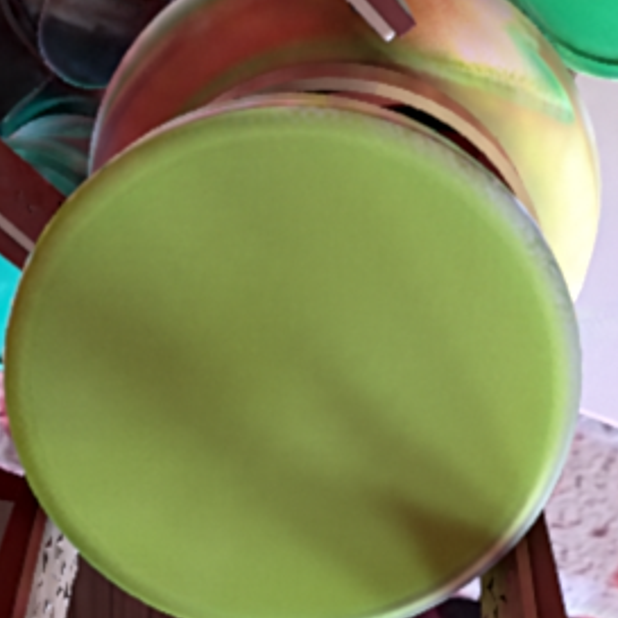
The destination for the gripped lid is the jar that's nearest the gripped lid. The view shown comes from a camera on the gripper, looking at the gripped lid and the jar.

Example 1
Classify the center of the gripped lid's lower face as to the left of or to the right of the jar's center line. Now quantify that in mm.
Left, 4.8 mm
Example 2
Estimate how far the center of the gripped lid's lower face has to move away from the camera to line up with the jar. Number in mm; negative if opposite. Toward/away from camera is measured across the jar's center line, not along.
-1.6
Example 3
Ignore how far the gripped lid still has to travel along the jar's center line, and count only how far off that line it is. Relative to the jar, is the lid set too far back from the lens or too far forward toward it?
Too far back from the lens, 1.6 mm.
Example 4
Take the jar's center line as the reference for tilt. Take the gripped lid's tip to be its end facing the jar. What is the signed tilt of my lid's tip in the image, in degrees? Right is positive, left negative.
-4°
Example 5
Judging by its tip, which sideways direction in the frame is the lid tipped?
Left
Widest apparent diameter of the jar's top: 428 px
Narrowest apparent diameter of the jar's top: 385 px
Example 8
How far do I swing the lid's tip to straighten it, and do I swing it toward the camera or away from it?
10°, toward the camera
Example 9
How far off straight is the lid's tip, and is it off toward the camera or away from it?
10°, away from the camera
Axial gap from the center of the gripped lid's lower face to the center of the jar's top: 25.0 mm
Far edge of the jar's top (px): (306, 462)
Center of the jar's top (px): (332, 292)
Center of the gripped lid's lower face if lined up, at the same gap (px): (324, 363)
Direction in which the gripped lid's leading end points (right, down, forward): [0.01, -0.41, 0.91]
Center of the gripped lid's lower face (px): (292, 367)
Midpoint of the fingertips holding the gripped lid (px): (281, 526)
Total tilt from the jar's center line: 11 degrees
